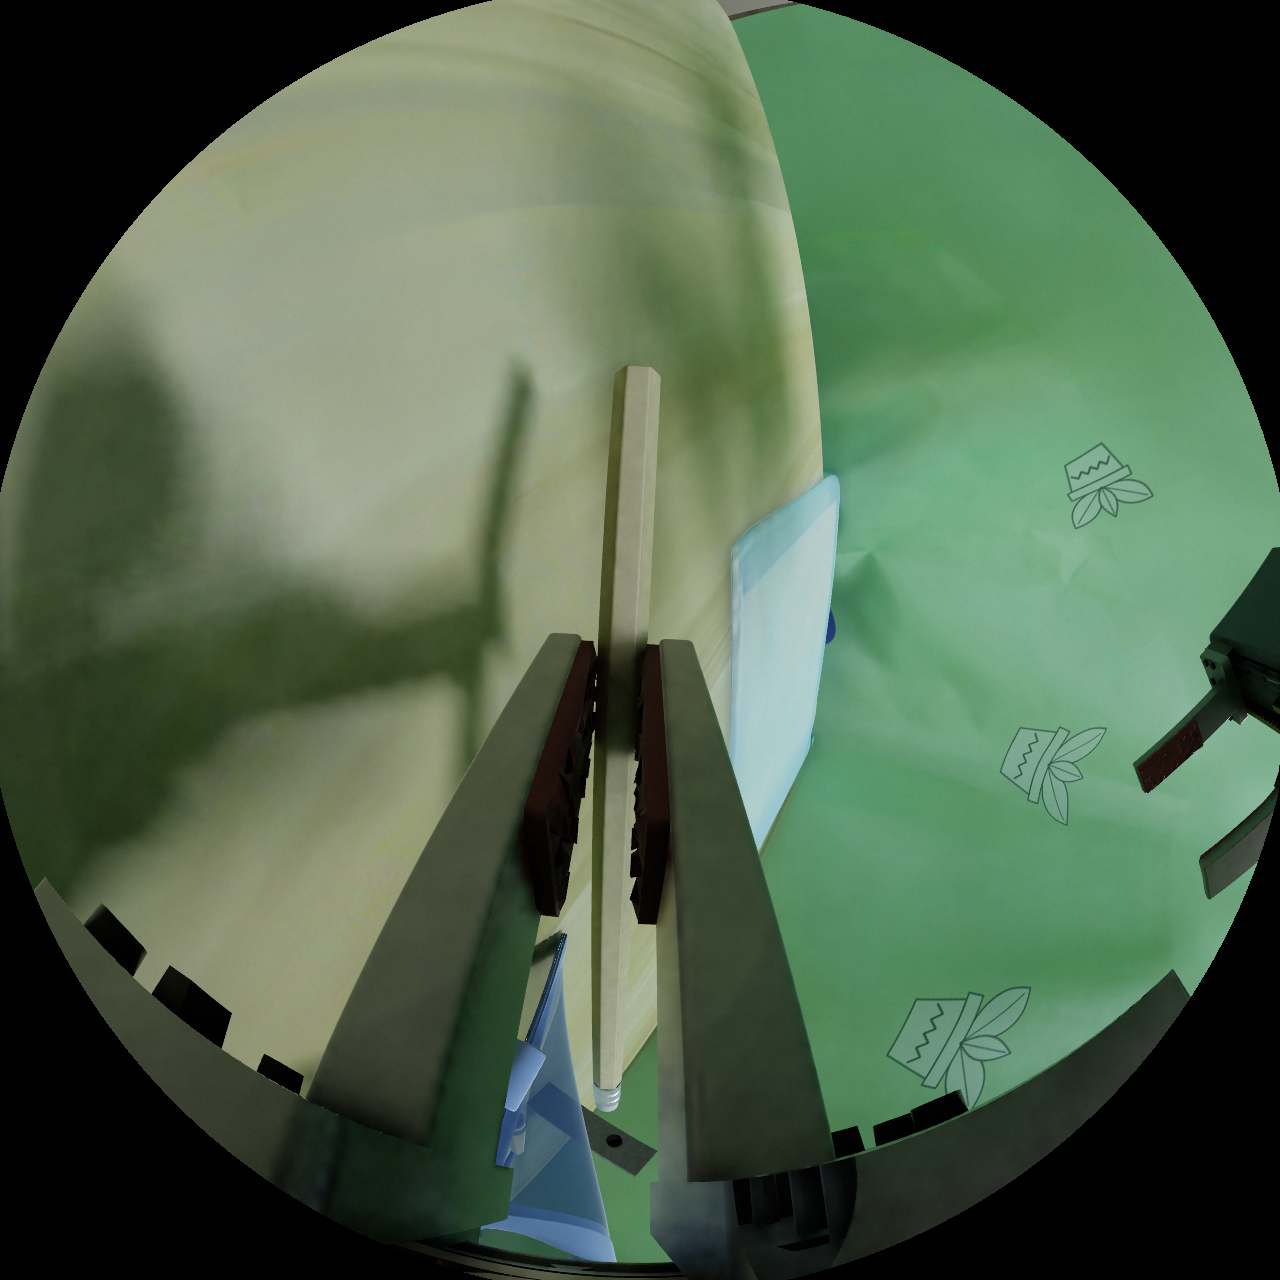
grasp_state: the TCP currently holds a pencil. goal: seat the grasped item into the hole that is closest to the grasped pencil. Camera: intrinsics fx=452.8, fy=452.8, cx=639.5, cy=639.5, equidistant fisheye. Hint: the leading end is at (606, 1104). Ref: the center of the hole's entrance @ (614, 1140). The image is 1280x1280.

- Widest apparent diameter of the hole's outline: 16 px
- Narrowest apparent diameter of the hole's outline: 13 px

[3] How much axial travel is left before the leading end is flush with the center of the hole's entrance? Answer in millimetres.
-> Hard to tell when looking along the axis: roughly 120 to 152 mm. A look from the side would help.
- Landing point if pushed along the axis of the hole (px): (613, 1141)
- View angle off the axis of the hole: 6°
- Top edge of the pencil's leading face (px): (607, 1095)
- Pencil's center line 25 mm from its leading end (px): (607, 1069)
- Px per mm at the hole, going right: 1.8

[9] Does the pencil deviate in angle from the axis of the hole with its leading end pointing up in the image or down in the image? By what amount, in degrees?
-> 16° down

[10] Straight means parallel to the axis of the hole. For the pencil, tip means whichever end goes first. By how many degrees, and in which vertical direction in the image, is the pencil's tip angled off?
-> 16° down
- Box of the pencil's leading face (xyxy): [595, 1095, 618, 1112]

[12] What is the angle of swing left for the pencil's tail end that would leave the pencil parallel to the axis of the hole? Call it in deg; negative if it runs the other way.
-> +1

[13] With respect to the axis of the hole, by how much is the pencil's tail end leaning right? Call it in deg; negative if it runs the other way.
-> +1
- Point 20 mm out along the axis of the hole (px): (613, 1137)
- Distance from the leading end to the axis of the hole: 0.7 mm
